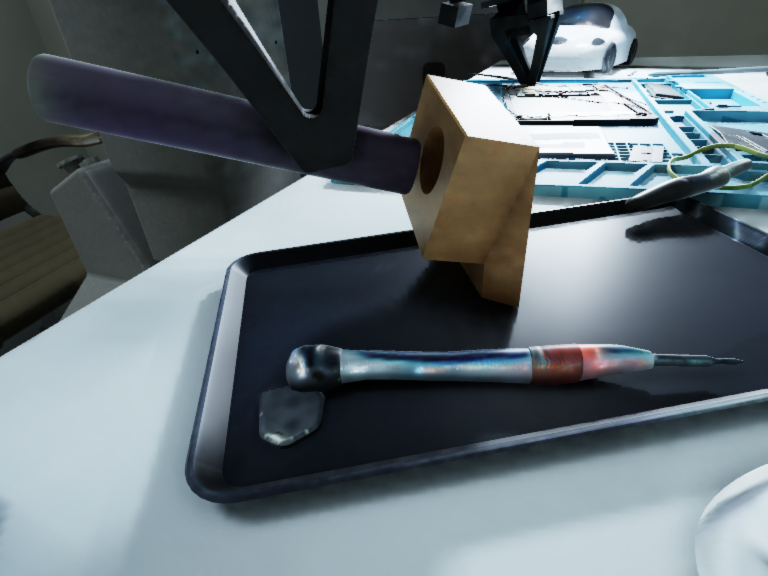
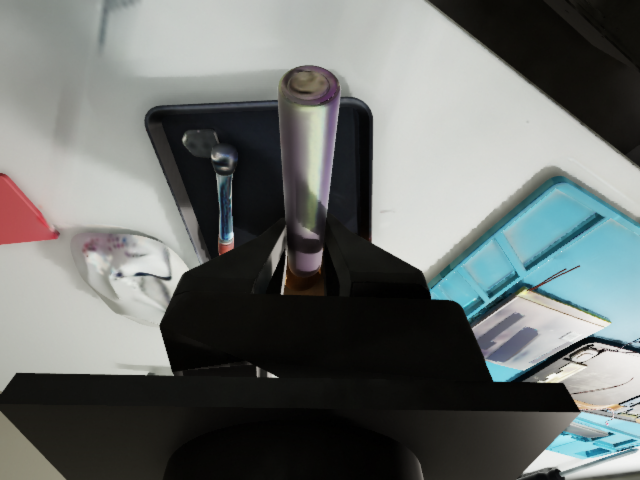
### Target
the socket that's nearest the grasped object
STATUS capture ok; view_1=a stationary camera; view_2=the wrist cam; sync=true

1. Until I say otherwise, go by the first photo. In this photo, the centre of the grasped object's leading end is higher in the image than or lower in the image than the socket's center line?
Lower

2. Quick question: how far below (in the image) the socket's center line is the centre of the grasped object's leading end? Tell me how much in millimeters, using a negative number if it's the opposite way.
+2.8

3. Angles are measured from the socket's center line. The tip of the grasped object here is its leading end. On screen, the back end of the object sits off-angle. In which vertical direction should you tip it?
Down

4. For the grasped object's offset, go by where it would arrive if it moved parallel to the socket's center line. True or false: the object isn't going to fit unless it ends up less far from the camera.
True

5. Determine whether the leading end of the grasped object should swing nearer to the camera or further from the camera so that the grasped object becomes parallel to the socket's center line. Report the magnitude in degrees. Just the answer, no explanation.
6° further

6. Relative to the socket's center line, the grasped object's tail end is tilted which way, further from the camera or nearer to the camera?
Further
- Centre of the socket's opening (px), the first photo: (431, 161)
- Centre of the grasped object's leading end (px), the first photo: (413, 168)
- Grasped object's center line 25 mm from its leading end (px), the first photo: (335, 151)
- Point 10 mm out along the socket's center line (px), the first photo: (400, 157)
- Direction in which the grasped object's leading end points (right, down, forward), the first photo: [0.97, 0.15, 0.18]
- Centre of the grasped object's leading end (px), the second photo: (304, 262)
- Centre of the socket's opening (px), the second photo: (300, 272)
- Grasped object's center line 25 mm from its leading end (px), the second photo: (304, 238)
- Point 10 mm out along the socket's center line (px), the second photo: (298, 263)
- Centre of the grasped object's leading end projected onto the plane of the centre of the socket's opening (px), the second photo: (305, 266)
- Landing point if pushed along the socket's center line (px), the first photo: (426, 169)

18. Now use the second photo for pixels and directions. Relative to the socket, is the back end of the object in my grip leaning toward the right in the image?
Yes

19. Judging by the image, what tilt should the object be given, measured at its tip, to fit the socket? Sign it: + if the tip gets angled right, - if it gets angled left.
6°
